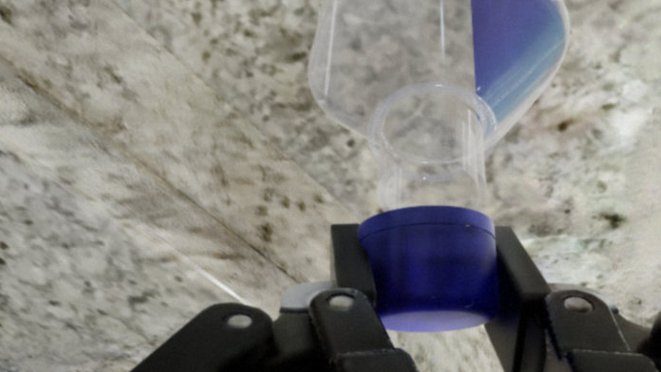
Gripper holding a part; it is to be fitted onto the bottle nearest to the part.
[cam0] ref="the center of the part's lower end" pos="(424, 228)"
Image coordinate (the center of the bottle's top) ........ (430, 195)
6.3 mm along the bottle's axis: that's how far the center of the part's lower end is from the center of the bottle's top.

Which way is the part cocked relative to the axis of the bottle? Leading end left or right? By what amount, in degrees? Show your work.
Leading end at (424, 228)
20 mm back along its center line: (428, 313)
If it were straight, that would be at (423, 299)
The difference has a component of 6.0 px right
At about 4.66 px/mm, that's 6.0 / 4.66 = 1.3 mm
Its rear end leans asin(1.3 / 20) = 4° that way, so its leading end points left
Answer: 4 degrees left

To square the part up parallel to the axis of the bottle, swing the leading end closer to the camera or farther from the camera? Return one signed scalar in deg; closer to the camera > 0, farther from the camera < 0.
-23

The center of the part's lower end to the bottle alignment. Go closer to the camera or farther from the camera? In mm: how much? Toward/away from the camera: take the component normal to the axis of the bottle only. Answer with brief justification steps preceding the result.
Leading end at (424, 228), bottle at (430, 195)
Gap along the axis ≈ 6.3 mm
Pushed straight on, it lands at (424, 208)
Its miss has a component of 13.6 px farther from the camera
Scale that way ≈ 2.91 px/mm
Offset = 13.6 / 2.91 = 4.7 mm
Answer: 4.7 mm closer
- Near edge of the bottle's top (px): (431, 154)
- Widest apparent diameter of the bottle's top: 109 px
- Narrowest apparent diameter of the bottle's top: 75 px
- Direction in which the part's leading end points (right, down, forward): [0.00, -0.95, 0.33]
